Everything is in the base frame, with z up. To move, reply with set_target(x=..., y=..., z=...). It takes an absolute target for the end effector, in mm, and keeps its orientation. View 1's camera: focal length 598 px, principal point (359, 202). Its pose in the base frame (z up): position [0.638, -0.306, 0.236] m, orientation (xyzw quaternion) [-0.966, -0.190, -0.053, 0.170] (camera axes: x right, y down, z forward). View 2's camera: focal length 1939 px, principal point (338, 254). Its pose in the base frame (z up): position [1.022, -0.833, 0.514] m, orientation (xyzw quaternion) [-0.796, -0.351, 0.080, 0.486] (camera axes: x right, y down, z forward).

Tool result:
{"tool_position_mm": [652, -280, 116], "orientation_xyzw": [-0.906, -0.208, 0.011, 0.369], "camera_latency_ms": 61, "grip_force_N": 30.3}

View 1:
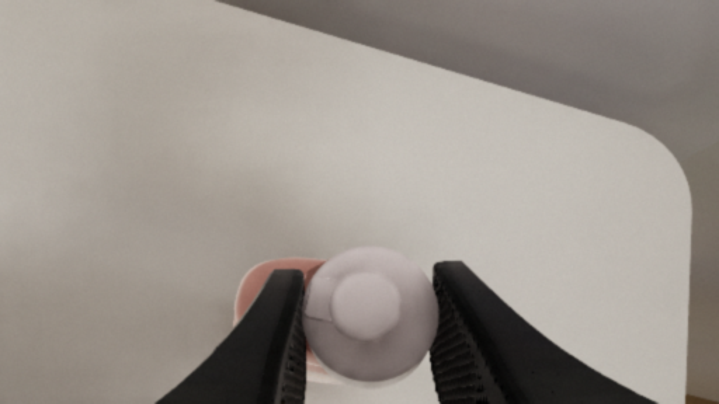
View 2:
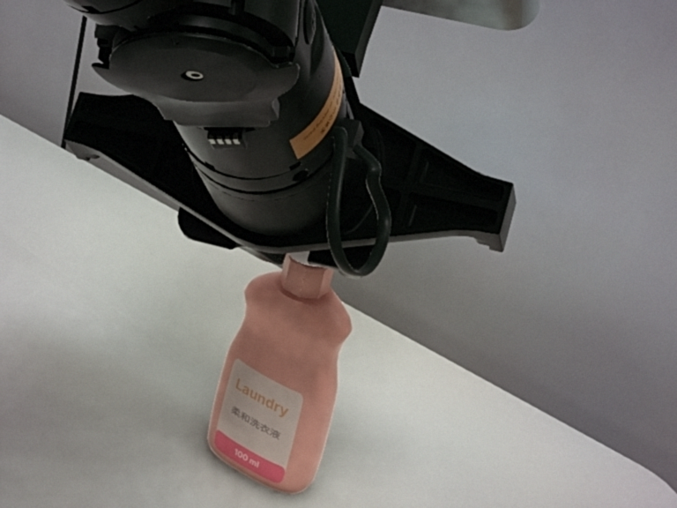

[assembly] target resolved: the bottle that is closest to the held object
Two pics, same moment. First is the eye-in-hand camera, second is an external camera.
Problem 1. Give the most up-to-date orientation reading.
[-0.906, -0.208, 0.011, 0.369]
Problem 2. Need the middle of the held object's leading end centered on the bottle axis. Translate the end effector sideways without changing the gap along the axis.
set_target(x=646, y=-276, z=116)
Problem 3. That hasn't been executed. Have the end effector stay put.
set_target(x=652, y=-280, z=116)
